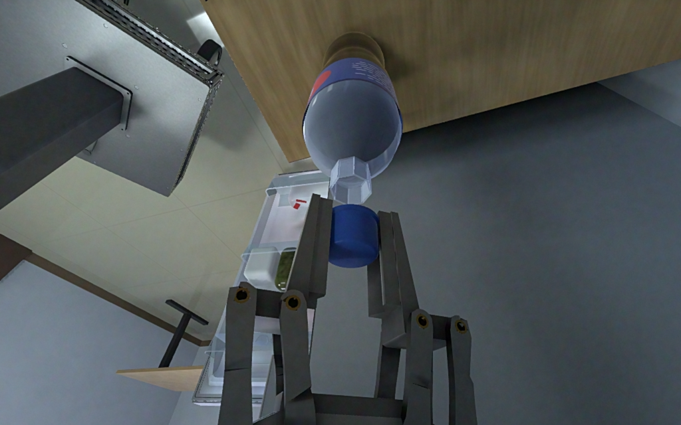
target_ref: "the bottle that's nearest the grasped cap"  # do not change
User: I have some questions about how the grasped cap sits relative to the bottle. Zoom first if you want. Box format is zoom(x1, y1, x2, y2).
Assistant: zoom(280, 140, 410, 270)
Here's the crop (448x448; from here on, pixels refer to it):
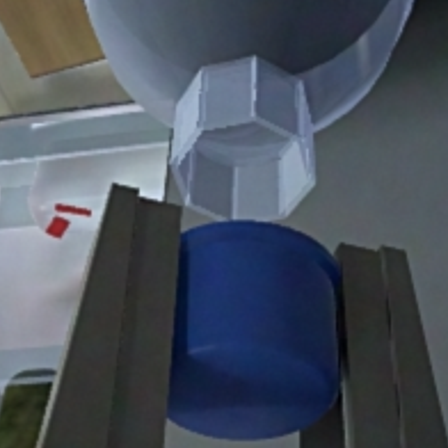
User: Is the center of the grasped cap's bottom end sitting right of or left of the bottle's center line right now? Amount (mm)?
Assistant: Right, 0.3 mm
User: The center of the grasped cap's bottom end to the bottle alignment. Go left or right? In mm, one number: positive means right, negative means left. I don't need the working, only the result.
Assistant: -0.3
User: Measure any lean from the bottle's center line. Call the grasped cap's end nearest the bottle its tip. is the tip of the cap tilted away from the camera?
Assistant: no
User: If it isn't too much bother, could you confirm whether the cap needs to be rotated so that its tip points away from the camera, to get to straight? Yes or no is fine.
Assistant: Yes
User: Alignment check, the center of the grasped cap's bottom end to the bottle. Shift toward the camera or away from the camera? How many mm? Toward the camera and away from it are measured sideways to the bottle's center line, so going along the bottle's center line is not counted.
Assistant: Toward, 3.9 mm
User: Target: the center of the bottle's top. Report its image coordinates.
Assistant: (243, 174)
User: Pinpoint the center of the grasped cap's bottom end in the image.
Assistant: (243, 284)
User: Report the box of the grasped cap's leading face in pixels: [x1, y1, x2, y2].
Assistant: [145, 220, 341, 338]
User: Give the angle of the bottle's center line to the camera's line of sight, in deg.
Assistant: 40°
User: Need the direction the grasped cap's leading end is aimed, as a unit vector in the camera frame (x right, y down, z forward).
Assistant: [0.04, -0.78, 0.63]
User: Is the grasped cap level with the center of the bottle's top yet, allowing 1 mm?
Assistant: No
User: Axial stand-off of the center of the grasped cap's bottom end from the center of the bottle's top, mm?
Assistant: 24.6 mm
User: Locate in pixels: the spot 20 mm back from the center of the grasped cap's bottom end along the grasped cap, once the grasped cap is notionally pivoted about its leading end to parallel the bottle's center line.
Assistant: (241, 377)
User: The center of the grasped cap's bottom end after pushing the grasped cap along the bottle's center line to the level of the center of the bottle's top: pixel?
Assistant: (244, 190)
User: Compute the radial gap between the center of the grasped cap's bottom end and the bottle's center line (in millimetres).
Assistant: 3.9 mm
